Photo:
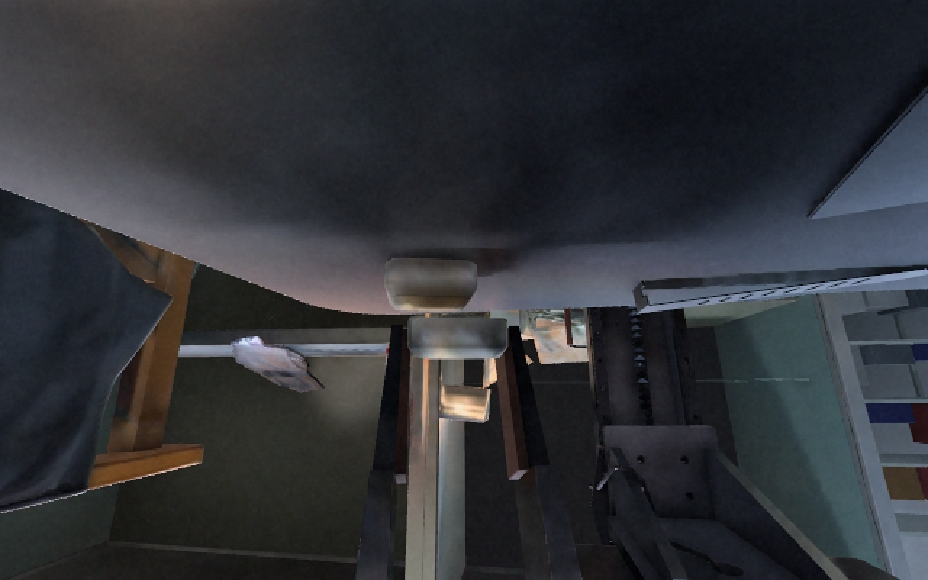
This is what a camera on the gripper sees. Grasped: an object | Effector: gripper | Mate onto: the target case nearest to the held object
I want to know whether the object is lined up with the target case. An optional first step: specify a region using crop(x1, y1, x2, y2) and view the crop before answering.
crop(360, 240, 590, 470)
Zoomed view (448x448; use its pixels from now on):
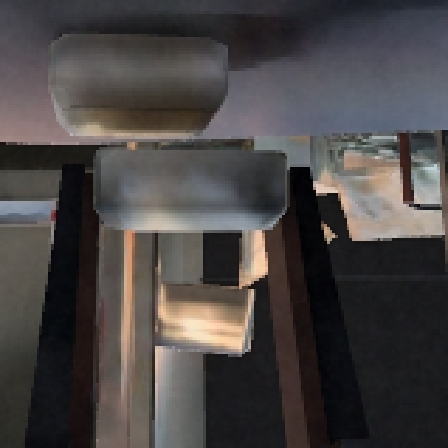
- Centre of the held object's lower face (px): [186, 151]
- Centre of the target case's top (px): [136, 125]
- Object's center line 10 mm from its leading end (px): [185, 205]
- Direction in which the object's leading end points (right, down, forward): [0.01, -1.00, 0.09]
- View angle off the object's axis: 89°
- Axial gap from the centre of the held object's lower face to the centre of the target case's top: 6.8 mm
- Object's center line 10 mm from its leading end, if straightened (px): [186, 204]

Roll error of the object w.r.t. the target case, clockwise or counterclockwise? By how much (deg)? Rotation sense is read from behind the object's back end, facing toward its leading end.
Counterclockwise, 1°

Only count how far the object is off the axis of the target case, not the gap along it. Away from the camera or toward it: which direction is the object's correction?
Away from the camera.

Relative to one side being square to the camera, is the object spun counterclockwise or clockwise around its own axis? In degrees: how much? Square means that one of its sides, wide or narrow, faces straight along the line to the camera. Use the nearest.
Clockwise, 5°

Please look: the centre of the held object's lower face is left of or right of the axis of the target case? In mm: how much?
Right, 9.8 mm

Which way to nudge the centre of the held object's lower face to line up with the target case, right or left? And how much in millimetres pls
Left, 9.8 mm

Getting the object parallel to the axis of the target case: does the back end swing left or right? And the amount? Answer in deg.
Right, 1°

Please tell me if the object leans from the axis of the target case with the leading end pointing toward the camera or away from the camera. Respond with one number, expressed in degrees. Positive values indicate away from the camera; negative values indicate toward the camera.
-9
